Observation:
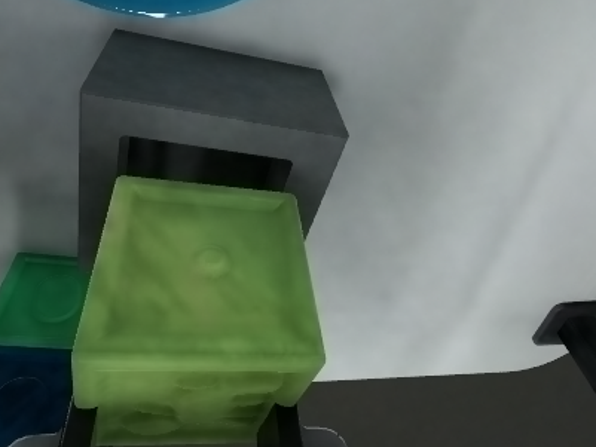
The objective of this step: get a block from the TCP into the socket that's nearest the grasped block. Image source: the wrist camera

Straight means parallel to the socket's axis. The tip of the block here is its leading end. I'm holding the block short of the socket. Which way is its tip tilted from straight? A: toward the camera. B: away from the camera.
A
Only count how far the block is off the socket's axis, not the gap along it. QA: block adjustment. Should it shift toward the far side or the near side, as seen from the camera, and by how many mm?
Near side, 2.9 mm
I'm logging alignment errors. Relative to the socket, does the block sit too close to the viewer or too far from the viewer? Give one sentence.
It sits too far from the viewer.
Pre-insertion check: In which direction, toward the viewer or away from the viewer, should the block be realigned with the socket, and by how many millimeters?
Toward the viewer, 2.9 mm
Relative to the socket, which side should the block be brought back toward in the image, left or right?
Left
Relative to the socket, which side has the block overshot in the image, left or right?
Right
